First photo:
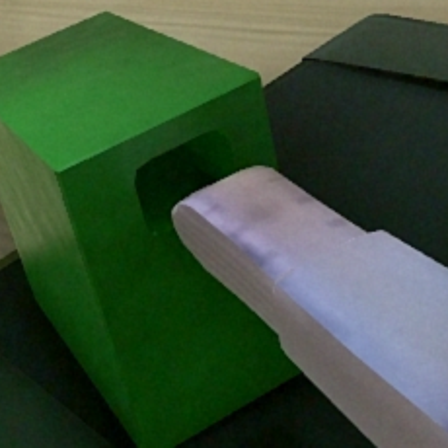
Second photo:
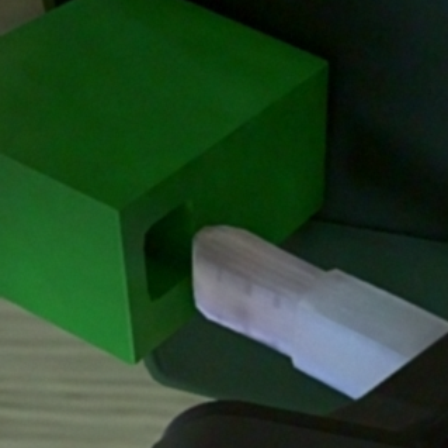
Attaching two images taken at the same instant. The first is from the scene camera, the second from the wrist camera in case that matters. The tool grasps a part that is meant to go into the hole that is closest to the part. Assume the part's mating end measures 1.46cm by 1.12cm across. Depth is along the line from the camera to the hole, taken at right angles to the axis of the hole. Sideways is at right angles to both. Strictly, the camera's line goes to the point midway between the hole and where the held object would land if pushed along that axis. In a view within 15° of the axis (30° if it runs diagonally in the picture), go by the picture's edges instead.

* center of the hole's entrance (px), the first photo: (187, 181)
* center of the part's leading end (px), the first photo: (214, 200)
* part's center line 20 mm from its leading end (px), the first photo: (325, 287)
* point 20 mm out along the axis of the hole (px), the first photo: (290, 254)
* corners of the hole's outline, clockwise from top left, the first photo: (130, 169), (225, 122), (241, 193), (150, 240)
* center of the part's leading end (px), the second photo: (200, 261)
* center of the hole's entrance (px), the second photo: (171, 251)
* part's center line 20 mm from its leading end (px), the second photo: (308, 314)
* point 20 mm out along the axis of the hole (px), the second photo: (275, 302)
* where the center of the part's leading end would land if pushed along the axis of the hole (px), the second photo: (172, 247)
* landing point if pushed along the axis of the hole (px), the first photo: (190, 183)

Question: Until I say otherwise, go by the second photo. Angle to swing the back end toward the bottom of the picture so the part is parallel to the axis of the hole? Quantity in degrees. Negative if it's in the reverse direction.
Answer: 0

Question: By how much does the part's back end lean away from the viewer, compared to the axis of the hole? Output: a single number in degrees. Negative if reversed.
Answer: 2

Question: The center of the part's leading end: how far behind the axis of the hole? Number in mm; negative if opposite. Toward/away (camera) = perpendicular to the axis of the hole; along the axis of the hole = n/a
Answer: 0
